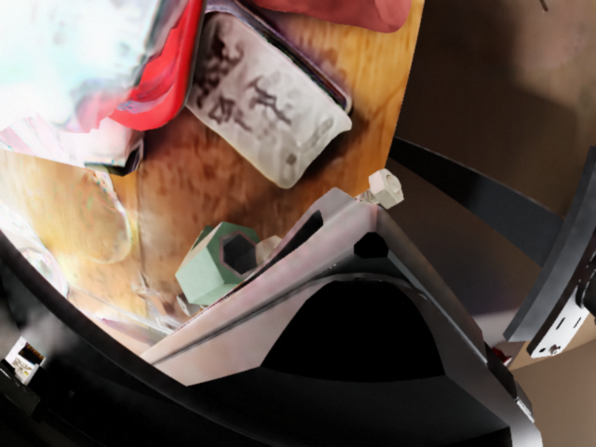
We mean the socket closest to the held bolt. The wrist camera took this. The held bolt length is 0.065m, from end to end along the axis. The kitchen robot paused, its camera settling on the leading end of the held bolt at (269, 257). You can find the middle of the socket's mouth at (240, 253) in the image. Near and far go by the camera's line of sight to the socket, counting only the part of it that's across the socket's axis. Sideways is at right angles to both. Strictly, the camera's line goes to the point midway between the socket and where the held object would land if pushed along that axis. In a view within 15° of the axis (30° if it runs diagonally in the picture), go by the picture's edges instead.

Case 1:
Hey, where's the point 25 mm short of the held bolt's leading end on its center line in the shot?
(307, 235)
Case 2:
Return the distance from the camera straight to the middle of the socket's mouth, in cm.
12.2 cm
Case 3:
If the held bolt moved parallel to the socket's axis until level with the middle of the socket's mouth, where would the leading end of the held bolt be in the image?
(266, 259)
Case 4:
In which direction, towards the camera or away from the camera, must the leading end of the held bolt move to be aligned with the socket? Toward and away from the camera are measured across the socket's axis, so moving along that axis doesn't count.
towards
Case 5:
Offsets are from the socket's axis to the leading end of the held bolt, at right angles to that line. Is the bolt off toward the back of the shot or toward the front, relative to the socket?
Toward the back
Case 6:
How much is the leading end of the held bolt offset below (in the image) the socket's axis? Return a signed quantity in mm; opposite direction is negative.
8.1
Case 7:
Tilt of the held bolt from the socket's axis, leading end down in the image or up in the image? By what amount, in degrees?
0 deg
